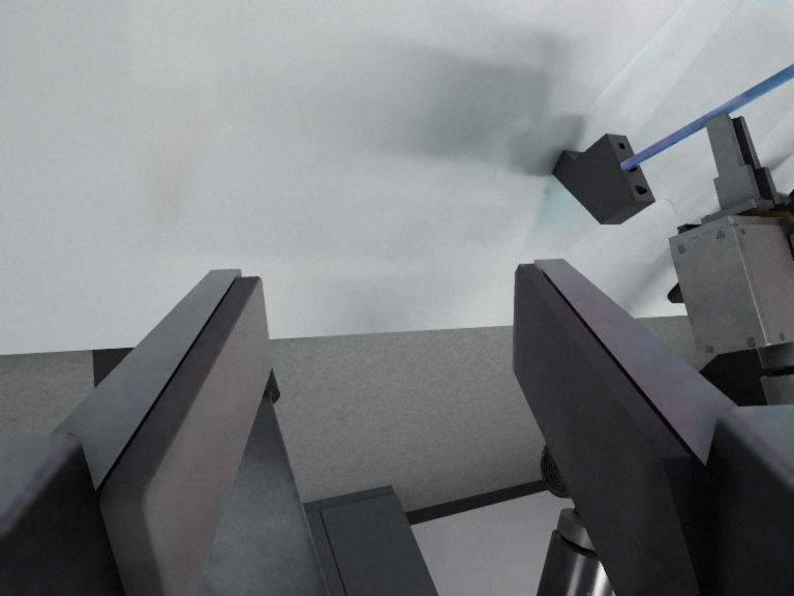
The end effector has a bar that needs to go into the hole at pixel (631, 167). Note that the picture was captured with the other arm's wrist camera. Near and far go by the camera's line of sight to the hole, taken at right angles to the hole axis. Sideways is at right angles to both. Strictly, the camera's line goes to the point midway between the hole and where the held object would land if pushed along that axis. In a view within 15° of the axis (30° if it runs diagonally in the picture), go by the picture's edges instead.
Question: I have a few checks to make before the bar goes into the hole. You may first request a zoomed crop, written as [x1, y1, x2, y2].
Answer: [580, 80, 690, 190]
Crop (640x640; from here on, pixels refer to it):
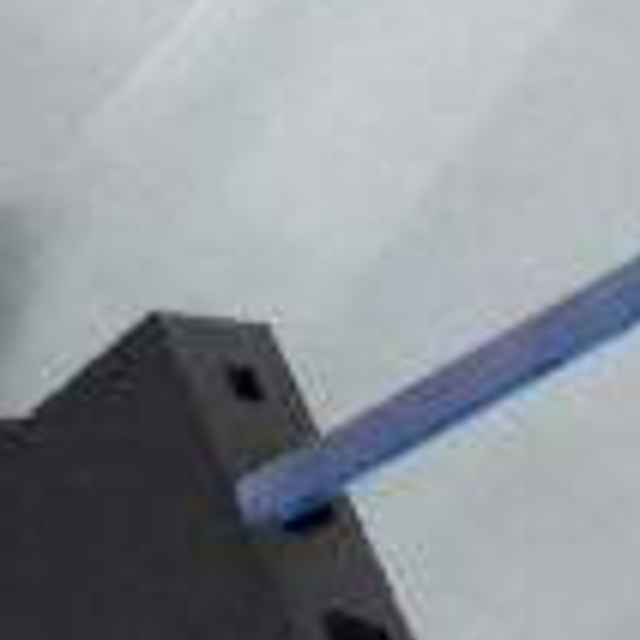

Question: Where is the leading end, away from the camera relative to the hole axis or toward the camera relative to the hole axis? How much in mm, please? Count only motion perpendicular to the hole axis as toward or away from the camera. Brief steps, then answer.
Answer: Leading end at [266, 505], hole at [300, 508]
Gap along the axis ≈ 2.3 mm
Pushed straight in, it lands at [254, 513]
Its miss has a component of 39.5 px toward the camera
Scale that way ≈ 3.46 px/mm
Offset = 39.5 / 3.46 = 11.4 mm
Answer: Toward, 11.4 mm
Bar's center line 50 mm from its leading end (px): [563, 339]
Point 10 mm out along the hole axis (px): [352, 470]
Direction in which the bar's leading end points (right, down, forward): [-0.48, 0.27, 0.83]
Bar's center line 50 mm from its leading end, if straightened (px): [544, 299]
